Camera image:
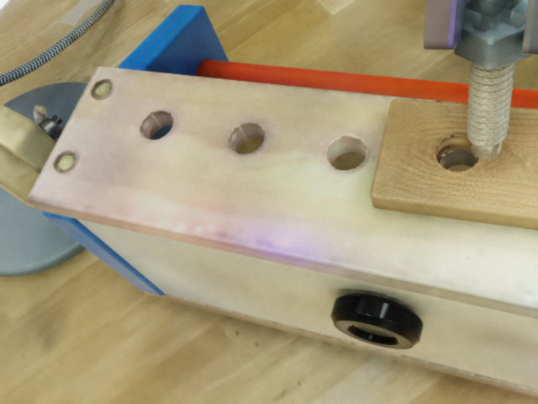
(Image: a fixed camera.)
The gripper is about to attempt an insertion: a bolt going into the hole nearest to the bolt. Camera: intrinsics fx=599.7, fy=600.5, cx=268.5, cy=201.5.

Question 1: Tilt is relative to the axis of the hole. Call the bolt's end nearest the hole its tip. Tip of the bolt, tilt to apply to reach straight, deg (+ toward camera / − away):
-8°
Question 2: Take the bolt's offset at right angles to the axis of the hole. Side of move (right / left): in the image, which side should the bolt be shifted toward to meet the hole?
Left
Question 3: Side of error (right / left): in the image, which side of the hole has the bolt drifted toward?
Right
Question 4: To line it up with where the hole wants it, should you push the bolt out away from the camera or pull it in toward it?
Push out
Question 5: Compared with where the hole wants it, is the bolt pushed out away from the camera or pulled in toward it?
Pulled in
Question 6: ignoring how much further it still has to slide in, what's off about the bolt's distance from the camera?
it's too close
